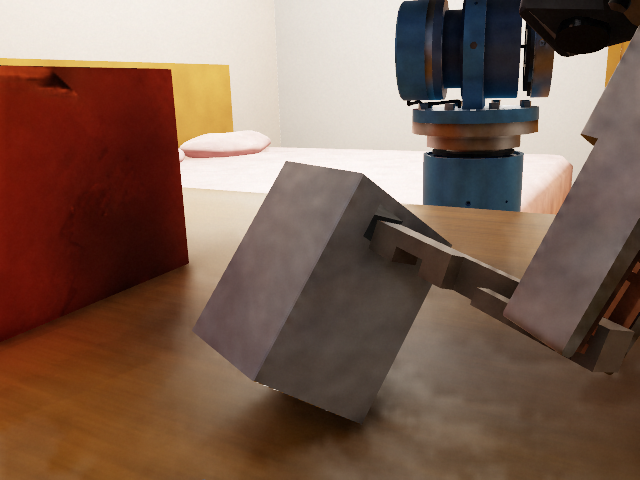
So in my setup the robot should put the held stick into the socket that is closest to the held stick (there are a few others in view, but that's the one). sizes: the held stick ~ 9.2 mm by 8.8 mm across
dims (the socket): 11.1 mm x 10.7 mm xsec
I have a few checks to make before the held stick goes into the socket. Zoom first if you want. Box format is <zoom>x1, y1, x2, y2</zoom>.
<zoom>350, 140, 510, 300</zoom>
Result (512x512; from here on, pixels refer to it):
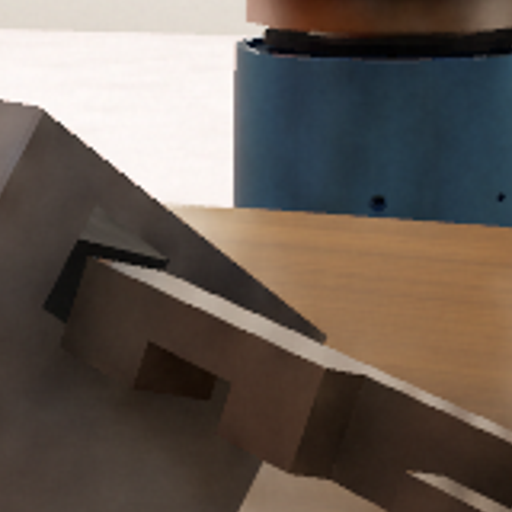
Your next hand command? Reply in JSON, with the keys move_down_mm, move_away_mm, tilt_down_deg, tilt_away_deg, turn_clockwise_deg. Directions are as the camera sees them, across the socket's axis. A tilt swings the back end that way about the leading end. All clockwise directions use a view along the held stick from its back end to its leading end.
{"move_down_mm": -2.2, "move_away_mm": 0.4, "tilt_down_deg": -7, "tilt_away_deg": 1, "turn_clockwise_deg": 19}
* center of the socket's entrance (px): (107, 283)
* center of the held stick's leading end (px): (111, 309)
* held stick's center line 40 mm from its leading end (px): (435, 471)
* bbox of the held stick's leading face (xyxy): [58, 256, 163, 361]
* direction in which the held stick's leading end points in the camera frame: [-0.51, -0.31, 0.80]
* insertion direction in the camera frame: [-0.56, -0.19, 0.80]
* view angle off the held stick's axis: 42°
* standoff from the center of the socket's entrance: 0.0020 m
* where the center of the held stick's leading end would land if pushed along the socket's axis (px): (97, 305)
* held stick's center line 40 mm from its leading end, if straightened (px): (463, 410)
